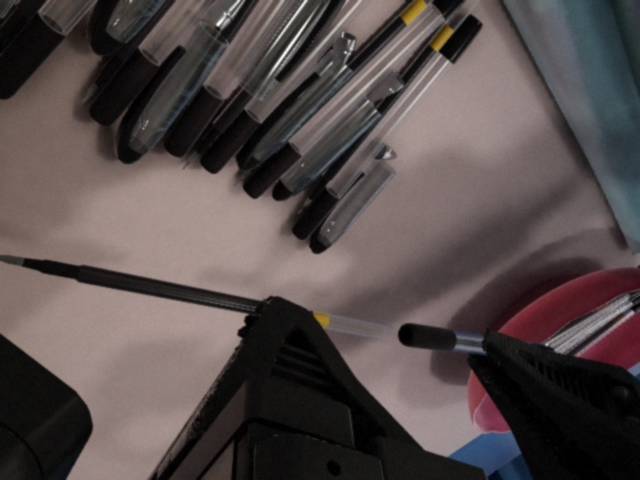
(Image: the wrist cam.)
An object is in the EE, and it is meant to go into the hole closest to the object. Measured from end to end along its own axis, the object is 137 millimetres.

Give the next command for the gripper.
Swing the object's back end 5° towards the camera, pivoting on its leading end. Shift the object 0.7 mm up in the image. Then guide it straight in.
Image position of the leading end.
(390, 333)
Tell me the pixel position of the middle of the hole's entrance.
(405, 334)
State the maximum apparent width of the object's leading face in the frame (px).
15 px
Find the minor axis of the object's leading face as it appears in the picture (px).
10 px
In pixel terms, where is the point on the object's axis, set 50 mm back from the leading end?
(279, 312)
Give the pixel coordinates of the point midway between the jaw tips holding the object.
(285, 309)
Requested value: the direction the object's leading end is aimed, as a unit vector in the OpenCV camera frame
[0.81, 0.24, 0.54]
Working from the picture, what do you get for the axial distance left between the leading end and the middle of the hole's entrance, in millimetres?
8.7 mm
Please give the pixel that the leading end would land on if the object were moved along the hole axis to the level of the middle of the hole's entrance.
(405, 336)
